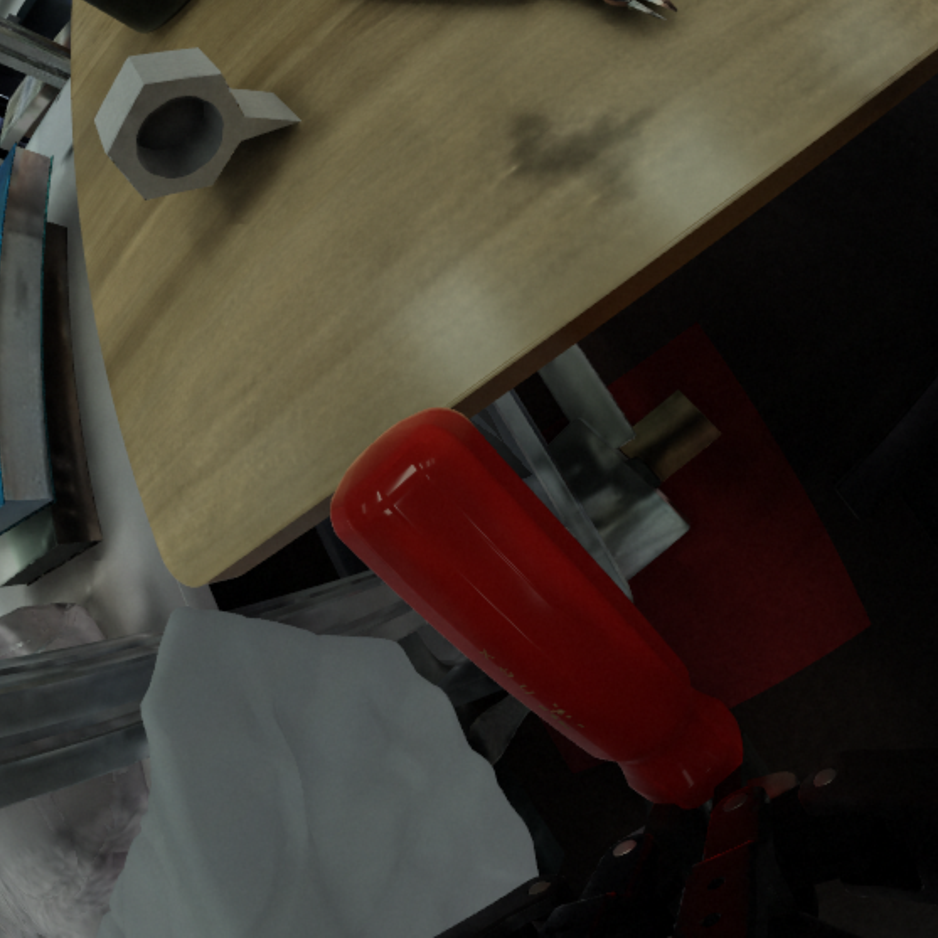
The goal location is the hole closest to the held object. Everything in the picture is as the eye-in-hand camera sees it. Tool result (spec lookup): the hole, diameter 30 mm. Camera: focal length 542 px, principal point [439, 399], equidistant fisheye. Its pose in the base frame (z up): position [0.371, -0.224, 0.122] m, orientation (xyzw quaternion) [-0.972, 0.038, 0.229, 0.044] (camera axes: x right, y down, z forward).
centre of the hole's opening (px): [180, 138]

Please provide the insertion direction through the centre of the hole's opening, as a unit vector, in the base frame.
[-0.60, 0.80, 0.00]

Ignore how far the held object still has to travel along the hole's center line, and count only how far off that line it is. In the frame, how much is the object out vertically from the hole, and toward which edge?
13.8 mm, toward the top edge

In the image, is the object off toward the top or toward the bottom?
Top
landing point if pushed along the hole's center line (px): [157, 109]
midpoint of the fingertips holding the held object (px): [721, 782]

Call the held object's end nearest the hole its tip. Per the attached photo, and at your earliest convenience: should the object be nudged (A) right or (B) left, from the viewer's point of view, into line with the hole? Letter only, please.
A
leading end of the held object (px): [371, 444]

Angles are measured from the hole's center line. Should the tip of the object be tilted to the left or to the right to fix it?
The tip should be tilted to the right.

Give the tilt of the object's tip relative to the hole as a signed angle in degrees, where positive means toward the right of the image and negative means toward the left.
-11°

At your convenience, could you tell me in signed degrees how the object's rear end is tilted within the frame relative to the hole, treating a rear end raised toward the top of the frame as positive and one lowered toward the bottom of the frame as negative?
-25°

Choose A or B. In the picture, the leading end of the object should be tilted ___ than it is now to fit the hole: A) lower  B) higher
A

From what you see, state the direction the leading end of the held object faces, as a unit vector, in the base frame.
[-0.47, 0.76, 0.46]
